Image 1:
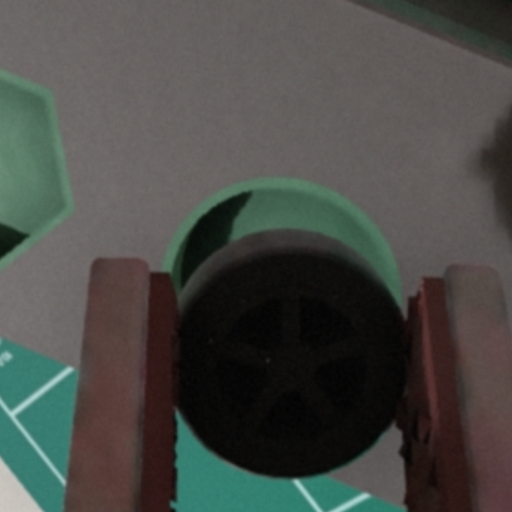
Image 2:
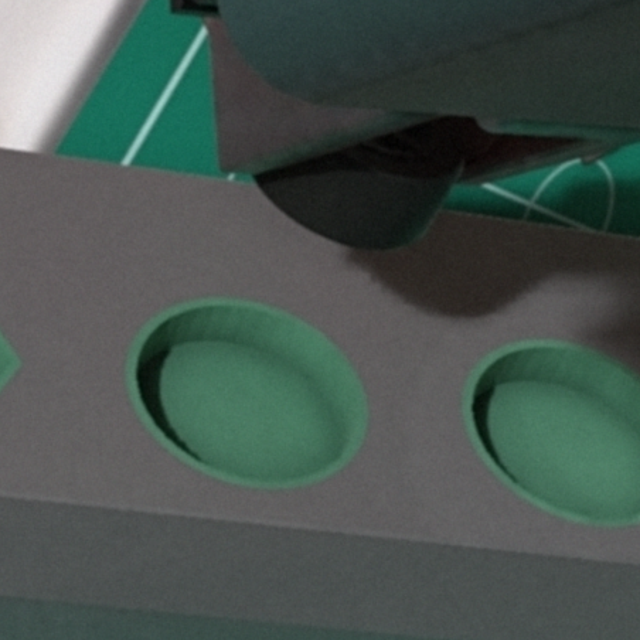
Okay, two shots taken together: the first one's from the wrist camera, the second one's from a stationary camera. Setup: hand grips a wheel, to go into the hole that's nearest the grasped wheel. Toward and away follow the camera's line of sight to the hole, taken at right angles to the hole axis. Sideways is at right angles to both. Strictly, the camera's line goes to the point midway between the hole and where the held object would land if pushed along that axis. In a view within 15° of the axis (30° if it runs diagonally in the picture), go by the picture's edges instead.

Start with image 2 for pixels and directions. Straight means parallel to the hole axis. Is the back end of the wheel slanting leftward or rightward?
It slants rightward.
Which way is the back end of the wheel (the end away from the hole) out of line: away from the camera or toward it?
Away from the camera
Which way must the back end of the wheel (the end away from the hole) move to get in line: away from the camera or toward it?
Toward it
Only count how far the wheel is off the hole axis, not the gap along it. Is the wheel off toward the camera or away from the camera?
away from the camera
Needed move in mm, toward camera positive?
6.6 mm
